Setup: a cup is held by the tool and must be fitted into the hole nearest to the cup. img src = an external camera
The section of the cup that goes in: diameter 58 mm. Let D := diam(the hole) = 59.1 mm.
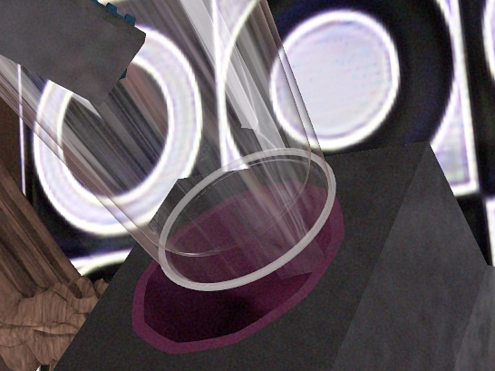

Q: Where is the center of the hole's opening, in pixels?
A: (234, 261)
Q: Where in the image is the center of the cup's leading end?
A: (246, 218)
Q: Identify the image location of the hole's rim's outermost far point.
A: (207, 216)
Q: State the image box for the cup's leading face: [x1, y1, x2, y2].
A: [160, 151, 337, 292]
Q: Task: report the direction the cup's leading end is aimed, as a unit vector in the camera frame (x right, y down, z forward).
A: [0.43, 0.70, 0.58]
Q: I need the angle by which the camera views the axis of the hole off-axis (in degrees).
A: 57.6°
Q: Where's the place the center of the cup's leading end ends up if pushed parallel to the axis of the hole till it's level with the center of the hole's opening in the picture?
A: (268, 253)
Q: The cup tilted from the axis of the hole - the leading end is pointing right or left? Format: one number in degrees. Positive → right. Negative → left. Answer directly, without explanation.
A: -0.3
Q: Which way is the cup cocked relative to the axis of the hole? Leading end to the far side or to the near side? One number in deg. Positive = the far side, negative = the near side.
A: 4.4
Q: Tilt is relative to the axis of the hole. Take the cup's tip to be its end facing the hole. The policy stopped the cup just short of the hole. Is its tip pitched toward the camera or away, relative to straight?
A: Its tip is pitched away from the camera.
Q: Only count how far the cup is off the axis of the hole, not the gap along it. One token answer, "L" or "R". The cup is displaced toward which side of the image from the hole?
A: R
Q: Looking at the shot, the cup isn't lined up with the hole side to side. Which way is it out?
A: Right
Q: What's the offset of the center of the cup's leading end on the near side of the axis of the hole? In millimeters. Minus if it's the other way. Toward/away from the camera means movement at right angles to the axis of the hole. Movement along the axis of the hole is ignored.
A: 6
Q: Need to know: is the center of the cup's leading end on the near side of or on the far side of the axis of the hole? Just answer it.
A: Near side
